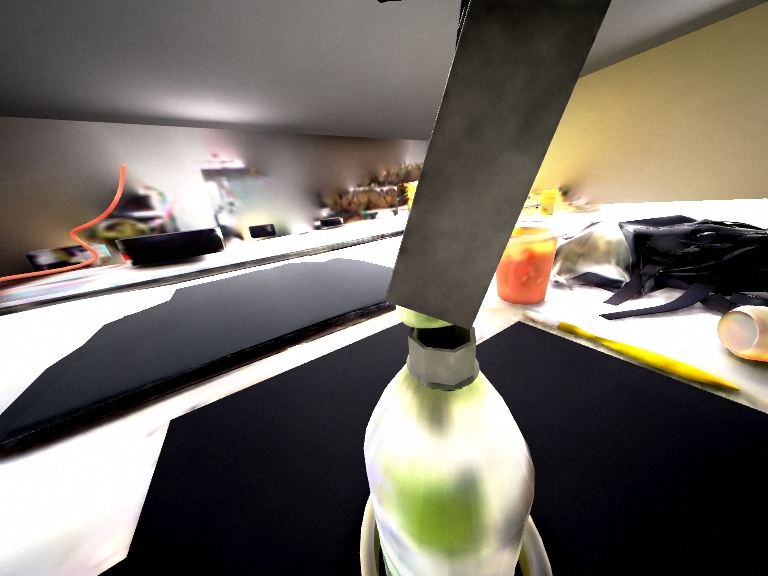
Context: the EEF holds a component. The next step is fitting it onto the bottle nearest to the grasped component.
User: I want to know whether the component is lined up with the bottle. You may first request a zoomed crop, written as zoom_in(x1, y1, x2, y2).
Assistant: zoom_in(370, 260, 500, 390)
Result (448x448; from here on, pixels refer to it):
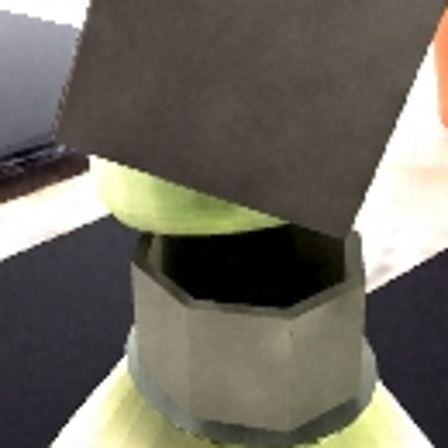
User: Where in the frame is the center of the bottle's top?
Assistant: (248, 247)
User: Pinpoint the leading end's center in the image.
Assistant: (239, 188)
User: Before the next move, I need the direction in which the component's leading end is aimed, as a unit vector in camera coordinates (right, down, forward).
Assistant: [0.21, 0.97, 0.13]
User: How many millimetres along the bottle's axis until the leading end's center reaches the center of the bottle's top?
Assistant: 5.2 mm
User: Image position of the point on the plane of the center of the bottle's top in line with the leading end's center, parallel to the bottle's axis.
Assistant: (239, 232)
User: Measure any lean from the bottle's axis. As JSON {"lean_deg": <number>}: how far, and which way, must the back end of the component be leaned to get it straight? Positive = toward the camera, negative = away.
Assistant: {"lean_deg": 11.5}
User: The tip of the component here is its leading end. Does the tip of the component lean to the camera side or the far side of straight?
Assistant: It leans to the camera side, by 11.5°.
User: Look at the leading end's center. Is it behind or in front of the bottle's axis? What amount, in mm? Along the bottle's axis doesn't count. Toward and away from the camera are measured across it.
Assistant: behind, 2.8 mm
